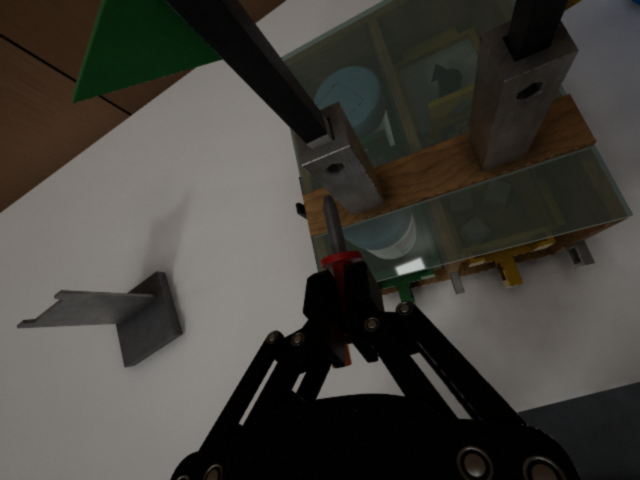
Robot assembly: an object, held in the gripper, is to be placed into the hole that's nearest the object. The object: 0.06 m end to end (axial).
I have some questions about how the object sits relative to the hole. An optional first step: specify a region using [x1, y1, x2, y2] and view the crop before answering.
[250, 150, 380, 280]
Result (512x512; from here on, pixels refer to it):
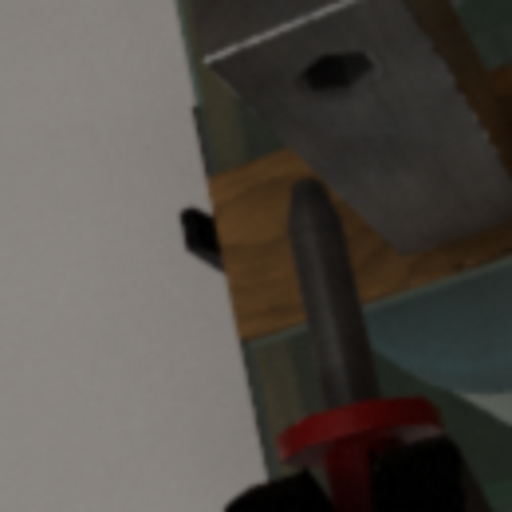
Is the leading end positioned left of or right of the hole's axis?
Left
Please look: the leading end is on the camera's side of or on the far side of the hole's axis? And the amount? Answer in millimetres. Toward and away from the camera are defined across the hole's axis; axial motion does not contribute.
Far side, 9 mm
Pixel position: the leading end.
[305, 183]
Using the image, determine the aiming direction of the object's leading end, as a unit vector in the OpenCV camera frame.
[-0.19, -0.94, 0.28]
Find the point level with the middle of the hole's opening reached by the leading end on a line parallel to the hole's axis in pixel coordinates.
[293, 131]
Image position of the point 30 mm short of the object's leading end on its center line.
[363, 448]
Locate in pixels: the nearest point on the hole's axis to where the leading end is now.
[351, 131]
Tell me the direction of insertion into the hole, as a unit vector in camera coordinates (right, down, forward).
[-0.20, -0.93, 0.29]
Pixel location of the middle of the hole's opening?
[338, 76]
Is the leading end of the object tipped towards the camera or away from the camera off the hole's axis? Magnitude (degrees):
Towards, 1 degree
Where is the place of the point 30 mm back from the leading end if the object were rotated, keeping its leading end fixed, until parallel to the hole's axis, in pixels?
[365, 447]
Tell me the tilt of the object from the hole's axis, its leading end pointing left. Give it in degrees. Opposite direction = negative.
0
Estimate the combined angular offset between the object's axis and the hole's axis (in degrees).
1 degree
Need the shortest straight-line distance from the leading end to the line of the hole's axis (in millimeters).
11 mm
